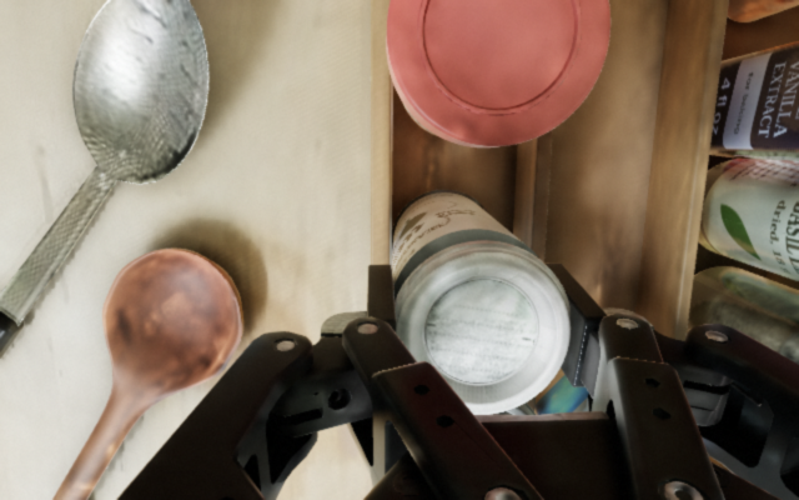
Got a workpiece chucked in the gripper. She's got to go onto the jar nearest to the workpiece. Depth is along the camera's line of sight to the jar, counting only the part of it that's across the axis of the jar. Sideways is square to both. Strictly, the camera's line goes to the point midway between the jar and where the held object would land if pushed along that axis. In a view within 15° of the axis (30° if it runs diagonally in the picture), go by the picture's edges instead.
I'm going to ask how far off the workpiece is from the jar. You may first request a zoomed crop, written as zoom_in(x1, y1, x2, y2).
zoom_in(330, 140, 660, 470)
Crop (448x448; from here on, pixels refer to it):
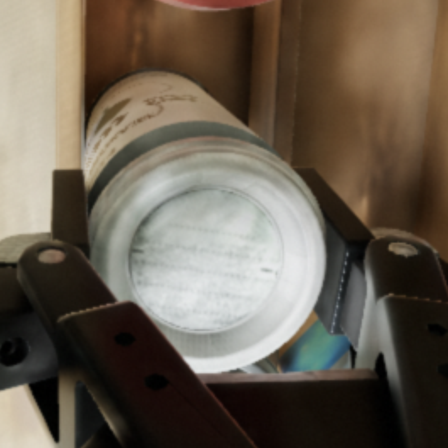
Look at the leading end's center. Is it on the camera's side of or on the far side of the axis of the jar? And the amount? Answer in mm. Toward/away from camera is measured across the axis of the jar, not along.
far side, 2 mm
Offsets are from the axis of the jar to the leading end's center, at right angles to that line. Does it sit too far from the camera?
Yes.
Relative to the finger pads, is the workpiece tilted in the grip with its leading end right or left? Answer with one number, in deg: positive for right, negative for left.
2.0
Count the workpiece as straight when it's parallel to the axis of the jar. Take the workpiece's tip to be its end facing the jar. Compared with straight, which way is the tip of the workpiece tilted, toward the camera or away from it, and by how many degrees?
Toward the camera, 4.3°
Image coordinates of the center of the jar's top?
(195, 235)
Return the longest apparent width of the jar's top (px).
231 px
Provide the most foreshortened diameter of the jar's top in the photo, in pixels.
217 px
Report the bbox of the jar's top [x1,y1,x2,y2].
[80, 121, 310, 342]
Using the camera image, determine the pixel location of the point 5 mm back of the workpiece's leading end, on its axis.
(207, 266)
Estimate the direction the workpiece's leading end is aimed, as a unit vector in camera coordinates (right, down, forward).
[-0.03, -0.26, 0.96]
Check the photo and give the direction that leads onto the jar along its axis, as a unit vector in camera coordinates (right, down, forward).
[0.01, -0.20, 0.98]
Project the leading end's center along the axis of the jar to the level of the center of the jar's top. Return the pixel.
(198, 244)
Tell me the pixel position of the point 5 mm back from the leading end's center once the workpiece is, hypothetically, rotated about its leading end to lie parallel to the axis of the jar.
(207, 264)
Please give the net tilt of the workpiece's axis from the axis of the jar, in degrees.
4.3 degrees
